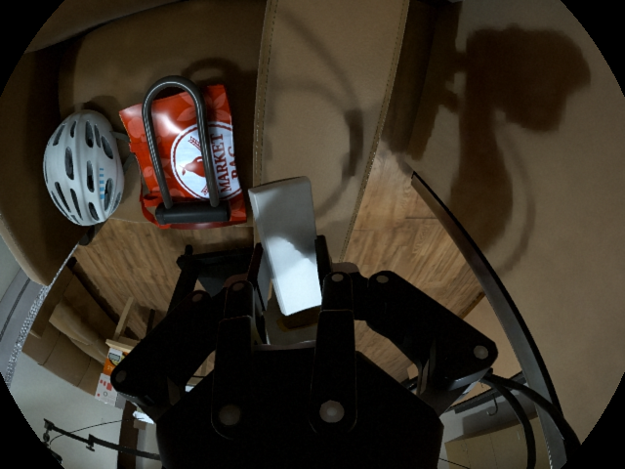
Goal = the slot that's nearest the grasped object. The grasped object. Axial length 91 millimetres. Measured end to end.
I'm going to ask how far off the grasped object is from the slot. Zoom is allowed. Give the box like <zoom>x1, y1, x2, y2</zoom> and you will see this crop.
<zoom>220, 160, 430, 370</zoom>
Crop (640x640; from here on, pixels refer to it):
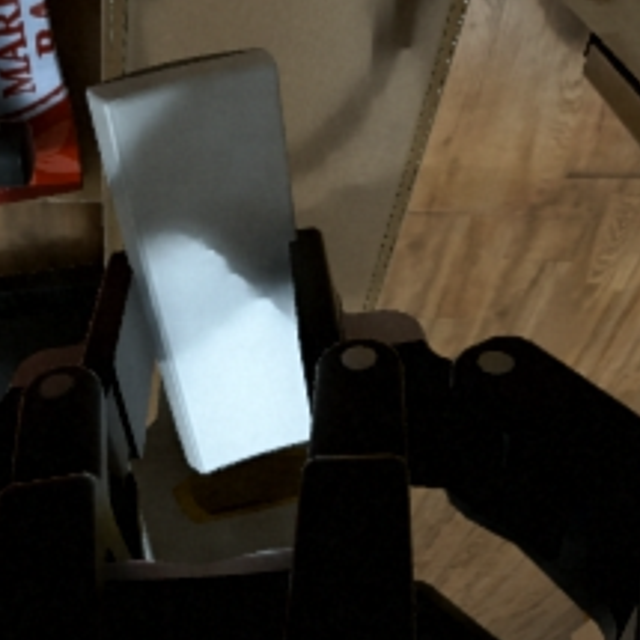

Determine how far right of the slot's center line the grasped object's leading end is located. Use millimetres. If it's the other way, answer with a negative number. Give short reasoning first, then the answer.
Leading end at (254, 447), slot at (260, 480)
Gap along the axis ≈ 17.1 mm
Pushed straight in, it lands at (247, 482)
Its miss has a component of 11.7 px left
Scale that way ≈ 3.99 px/mm
Offset = 11.7 / 3.99 = 2.9 mm
=> -2.9

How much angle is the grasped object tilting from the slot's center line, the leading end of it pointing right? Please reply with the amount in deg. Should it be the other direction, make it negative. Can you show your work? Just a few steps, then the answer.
Leading end at (254, 447)
50 mm back along its center line: (219, 273)
If it were straight, that would be at (284, 299)
The difference has a component of 71.0 px left
At about 5.43 px/mm, that's 71.0 / 5.43 = 13.1 mm
Its rear end leans asin(13.1 / 50) = 15° that way, so its leading end points right
=> 15

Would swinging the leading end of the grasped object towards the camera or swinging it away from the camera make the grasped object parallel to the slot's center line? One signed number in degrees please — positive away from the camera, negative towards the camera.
6
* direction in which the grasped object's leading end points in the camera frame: [0.11, 0.85, 0.52]
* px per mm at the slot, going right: 4.0
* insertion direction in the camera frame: [-0.14, 0.76, 0.63]
